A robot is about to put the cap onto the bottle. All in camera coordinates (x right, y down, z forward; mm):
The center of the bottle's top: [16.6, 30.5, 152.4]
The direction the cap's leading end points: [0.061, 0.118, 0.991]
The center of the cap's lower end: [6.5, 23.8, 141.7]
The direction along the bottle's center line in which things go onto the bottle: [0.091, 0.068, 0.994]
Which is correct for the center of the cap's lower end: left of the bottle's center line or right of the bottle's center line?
Left

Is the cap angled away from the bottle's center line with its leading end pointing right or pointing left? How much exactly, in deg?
2 deg left

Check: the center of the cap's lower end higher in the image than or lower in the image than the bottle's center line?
Higher

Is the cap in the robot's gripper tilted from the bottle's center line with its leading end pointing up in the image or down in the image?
Down
